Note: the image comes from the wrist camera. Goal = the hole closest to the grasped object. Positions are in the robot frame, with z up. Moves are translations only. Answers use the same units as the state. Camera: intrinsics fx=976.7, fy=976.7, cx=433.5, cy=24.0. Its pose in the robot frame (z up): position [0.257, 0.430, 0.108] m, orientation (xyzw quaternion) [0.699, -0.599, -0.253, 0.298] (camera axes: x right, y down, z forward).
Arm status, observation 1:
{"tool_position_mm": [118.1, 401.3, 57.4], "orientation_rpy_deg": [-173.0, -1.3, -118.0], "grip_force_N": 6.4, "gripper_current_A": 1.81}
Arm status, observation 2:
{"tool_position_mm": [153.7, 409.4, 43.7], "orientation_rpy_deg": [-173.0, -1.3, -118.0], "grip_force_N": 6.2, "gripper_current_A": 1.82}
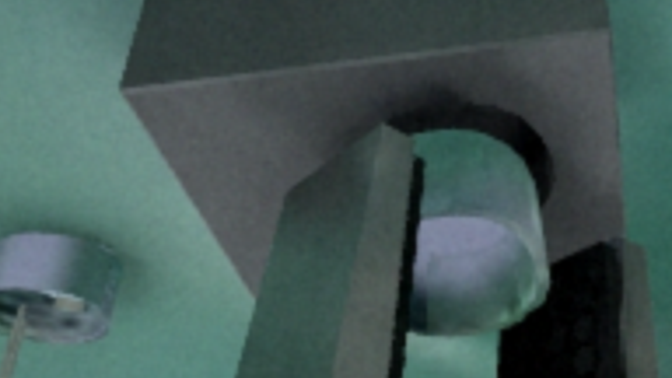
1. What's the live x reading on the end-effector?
153.7
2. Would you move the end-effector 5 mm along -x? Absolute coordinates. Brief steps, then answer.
Now at [153.7, 409.4, 43.7]
Move by [-5.0, 0.0, 0.0]
x: 153.7 - 5.0 = 148.7
y: 409.4 + 0.0 = 409.4
z: 43.7 + 0.0 = 43.7
Final answer: [148.7, 409.4, 43.7]
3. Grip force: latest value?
6.2 N
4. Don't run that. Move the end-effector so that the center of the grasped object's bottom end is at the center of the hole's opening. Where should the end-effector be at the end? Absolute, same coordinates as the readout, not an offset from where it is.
[153.2, 407.7, 39.6]
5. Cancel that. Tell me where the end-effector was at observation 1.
[118.1, 401.3, 57.4]
